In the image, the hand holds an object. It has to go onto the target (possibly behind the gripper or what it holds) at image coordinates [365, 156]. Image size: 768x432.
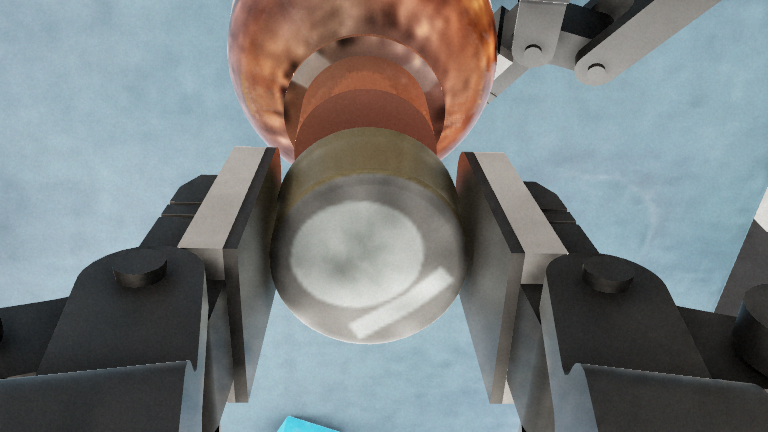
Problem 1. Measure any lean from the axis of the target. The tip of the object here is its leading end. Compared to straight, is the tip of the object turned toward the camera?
No
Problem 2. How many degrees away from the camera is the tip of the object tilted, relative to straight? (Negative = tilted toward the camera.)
7°
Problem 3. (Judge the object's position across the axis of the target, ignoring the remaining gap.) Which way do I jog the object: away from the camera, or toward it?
toward
